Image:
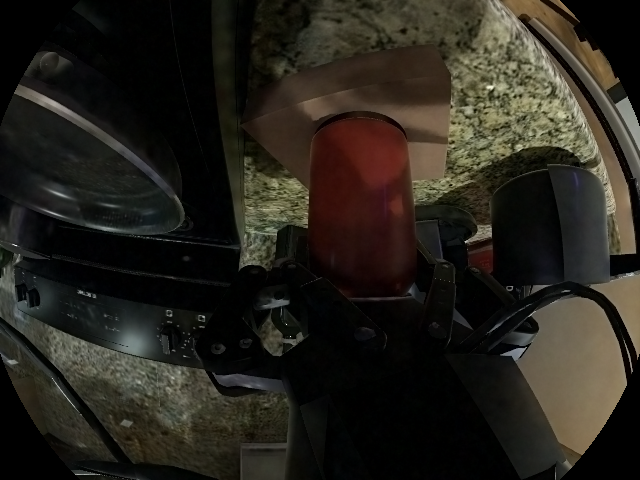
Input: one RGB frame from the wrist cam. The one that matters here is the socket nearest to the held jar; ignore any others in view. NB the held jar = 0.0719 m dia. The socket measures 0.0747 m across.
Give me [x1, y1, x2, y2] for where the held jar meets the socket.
[240, 20, 540, 320]
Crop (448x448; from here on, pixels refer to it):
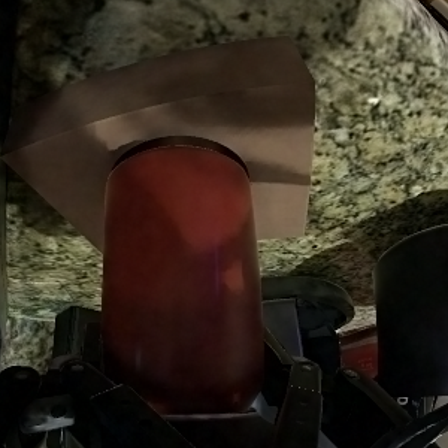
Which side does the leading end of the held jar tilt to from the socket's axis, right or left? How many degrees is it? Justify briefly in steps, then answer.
Leading end at [177, 184]
50 mm back along its center line: [181, 278]
If it were straight, that would be at [181, 274]
The difference has a component of 0.2 px right
At about 2.22 px/mm, that's 0.2 / 2.22 = 0.1 mm
Its tail end leans asin(0.1 / 50) = 0° that way
=> 0°
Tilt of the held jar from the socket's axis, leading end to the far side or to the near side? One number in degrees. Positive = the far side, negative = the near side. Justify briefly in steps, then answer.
If it were straight, the held jar would be seen about 52° from end-on
It's seen about 59° from end-on
Its tail end leans 59 - 52 = 7° to the far side, so its leading end points to the near side
=> -7
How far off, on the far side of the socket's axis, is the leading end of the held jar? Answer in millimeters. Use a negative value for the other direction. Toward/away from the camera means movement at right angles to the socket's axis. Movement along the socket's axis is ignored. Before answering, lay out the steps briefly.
Leading end at [177, 184], socket at [179, 185]
Gap along the axis ≈ 6.1 mm
Pushed straight in, it lands at [177, 175]
Its miss has a component of 10.1 px to the near side
Scale that way ≈ 1.17 px/mm
Offset = 10.1 / 1.17 = 8.6 mm
=> -8.6
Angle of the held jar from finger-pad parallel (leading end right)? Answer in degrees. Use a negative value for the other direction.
0
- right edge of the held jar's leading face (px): [245, 184]
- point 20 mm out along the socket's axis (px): [181, 215]
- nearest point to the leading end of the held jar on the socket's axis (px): [180, 194]
